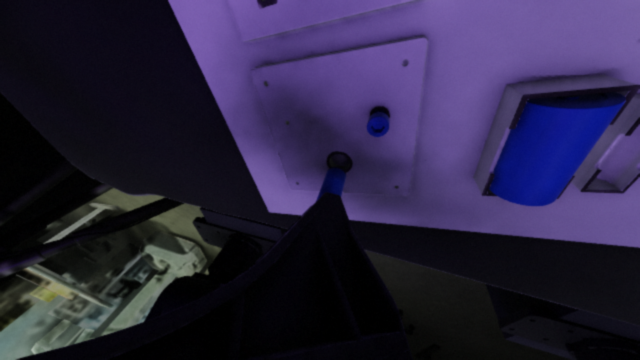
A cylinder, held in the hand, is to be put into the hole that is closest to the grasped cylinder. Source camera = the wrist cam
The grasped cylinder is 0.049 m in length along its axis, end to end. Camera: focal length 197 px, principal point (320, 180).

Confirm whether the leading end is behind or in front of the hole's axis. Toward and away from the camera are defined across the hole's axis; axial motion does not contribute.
Behind
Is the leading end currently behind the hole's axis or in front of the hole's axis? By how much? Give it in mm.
Behind, 5.7 mm
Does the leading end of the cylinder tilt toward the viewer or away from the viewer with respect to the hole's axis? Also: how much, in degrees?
Toward, 1°
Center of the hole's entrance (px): (339, 163)
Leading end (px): (336, 174)
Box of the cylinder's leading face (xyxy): [326, 166, 346, 181]
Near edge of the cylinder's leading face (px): (339, 167)
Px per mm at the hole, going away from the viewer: 1.0
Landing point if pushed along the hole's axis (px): (338, 168)
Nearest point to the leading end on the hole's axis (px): (337, 168)
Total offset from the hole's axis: 5.8 mm
